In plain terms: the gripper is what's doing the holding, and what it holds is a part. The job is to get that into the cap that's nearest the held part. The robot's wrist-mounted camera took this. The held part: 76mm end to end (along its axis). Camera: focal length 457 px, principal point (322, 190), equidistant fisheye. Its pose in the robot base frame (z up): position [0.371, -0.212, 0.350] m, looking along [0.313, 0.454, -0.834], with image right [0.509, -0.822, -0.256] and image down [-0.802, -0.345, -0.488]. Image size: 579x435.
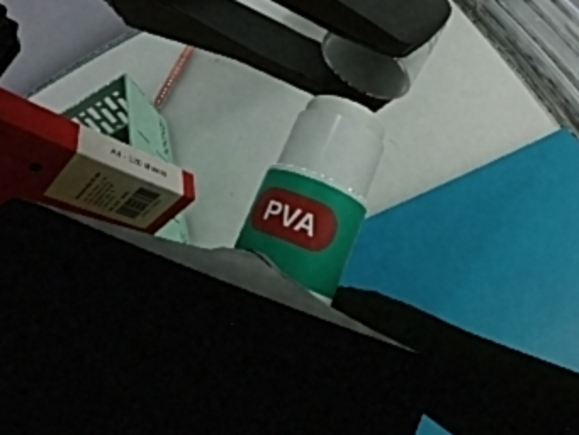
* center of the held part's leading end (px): (347, 115)
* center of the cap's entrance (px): (364, 66)
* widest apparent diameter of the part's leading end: 83 px
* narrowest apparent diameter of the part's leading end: 32 px
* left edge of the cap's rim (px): (325, 42)
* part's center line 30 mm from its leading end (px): (286, 264)
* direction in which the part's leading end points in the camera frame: [0.37, -0.90, 0.22]
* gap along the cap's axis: 10.0 mm

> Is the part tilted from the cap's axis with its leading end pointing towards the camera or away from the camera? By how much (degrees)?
towards, 3°

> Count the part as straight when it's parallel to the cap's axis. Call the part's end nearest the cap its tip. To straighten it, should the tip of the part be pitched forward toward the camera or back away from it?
The tip should be pitched back away from the camera.

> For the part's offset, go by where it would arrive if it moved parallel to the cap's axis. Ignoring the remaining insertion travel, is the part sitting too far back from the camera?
Yes.

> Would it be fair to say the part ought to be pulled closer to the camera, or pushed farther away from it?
pulled

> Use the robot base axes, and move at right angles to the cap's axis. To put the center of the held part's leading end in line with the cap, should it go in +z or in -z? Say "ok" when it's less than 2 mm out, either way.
+z

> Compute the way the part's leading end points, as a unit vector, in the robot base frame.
[0.98, 0.11, 0.16]

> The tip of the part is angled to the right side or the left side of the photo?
It is angled to the left side.

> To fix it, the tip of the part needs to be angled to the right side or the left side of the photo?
It needs to be angled to the right side.

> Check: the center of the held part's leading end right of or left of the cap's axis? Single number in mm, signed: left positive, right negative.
-2.3

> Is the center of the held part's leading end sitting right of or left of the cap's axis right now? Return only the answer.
right

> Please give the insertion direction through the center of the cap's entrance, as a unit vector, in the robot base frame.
[1.00, 0.00, 0.04]

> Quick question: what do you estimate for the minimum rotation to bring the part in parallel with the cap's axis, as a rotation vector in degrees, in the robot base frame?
[0, 7, -6]
